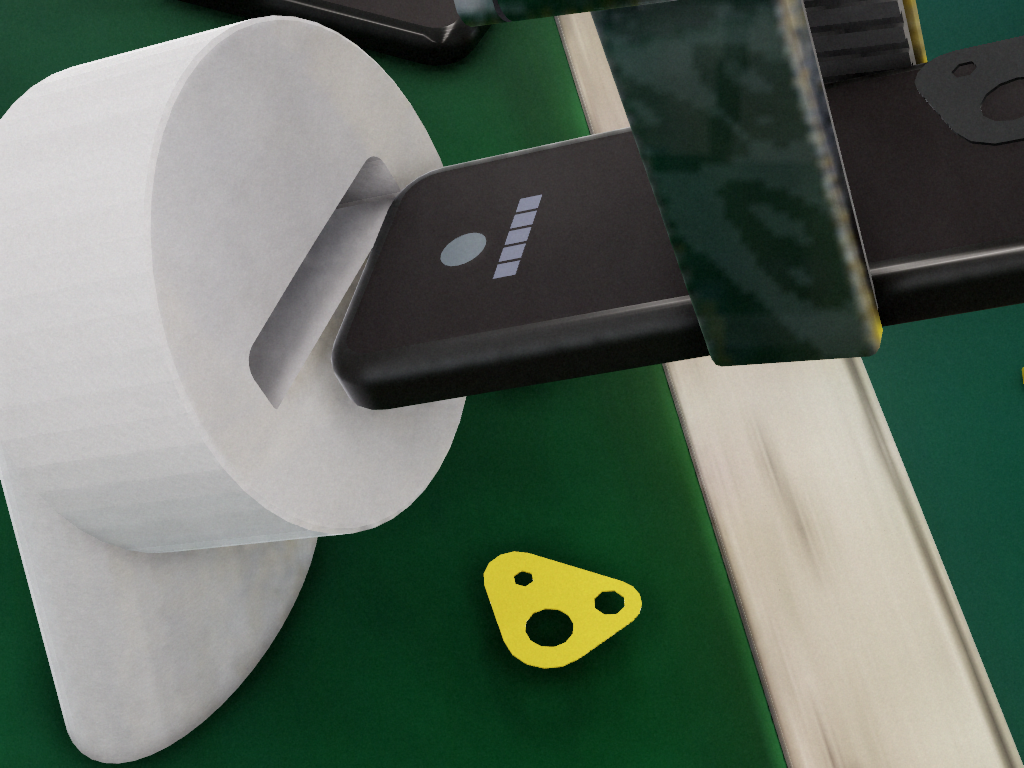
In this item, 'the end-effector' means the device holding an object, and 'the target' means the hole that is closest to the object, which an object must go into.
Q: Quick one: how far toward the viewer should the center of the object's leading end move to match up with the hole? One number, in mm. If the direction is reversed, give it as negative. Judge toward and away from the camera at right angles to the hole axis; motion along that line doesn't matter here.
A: 3.1

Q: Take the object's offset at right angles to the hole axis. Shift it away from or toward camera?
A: Toward

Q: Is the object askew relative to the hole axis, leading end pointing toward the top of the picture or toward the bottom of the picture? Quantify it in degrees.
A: down, 1 degree

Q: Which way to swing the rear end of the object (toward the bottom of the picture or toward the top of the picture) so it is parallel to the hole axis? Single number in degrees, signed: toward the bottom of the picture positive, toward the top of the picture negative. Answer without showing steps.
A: 1

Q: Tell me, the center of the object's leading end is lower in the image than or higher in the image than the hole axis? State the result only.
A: lower

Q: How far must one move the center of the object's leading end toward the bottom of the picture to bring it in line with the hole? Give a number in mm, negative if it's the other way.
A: -3.6

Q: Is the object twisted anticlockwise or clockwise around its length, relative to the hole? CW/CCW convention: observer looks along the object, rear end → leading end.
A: anticlockwise

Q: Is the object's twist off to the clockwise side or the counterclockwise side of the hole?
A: counterclockwise

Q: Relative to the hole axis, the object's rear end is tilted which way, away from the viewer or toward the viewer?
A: away

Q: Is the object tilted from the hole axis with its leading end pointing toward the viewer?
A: yes

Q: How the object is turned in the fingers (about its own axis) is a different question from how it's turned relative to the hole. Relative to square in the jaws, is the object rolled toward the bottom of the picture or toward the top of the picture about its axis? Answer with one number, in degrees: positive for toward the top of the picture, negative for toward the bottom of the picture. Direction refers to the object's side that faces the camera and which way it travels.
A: -1

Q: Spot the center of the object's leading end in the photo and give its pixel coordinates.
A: (366, 290)

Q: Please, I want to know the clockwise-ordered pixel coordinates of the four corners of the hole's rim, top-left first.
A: (373, 145), (403, 194), (276, 411), (241, 361)

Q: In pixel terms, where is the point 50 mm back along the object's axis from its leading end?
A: (679, 229)

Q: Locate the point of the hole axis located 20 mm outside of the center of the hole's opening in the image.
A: (436, 253)

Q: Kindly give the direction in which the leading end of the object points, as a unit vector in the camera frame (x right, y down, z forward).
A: [-0.89, 0.15, 0.43]

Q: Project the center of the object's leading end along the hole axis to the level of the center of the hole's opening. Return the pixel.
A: (343, 294)

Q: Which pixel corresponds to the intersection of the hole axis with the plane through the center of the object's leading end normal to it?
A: (349, 269)
